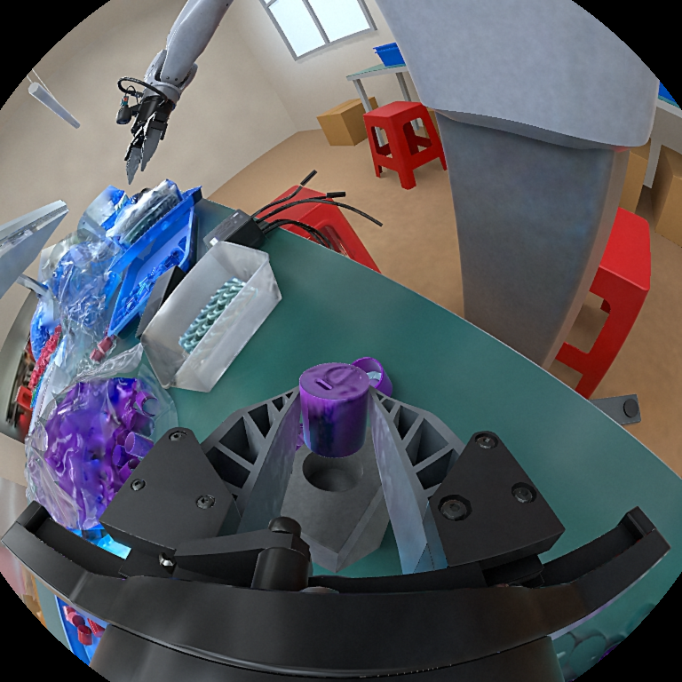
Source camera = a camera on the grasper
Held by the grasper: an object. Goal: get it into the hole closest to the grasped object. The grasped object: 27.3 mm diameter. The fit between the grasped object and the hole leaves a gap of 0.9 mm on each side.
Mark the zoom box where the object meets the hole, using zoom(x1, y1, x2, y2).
zoom(250, 340, 450, 540)
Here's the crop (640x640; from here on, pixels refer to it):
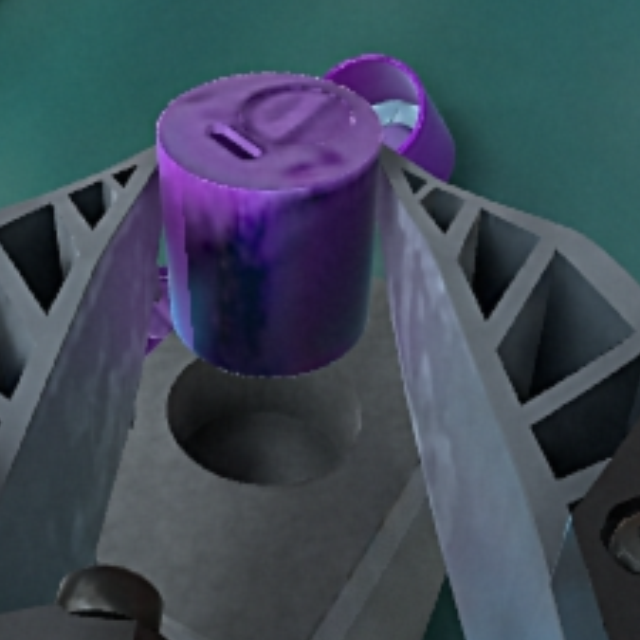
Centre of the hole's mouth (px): [263, 408]
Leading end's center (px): [270, 308]
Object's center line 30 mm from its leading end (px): [269, 125]
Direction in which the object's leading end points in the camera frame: [-0.01, 0.91, 0.40]
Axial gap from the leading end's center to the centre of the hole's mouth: 19.0 mm
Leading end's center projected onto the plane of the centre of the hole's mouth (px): [265, 396]
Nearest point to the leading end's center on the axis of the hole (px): [269, 319]
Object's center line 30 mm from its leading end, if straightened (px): [282, 126]
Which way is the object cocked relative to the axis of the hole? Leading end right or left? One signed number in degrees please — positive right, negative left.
3
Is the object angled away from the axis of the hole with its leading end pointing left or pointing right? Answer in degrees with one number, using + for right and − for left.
3
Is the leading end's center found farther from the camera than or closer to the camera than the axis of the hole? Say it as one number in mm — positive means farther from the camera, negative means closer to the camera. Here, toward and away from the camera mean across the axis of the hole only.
2.4
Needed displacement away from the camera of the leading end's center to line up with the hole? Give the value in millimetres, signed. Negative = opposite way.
-2.4
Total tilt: 3 degrees
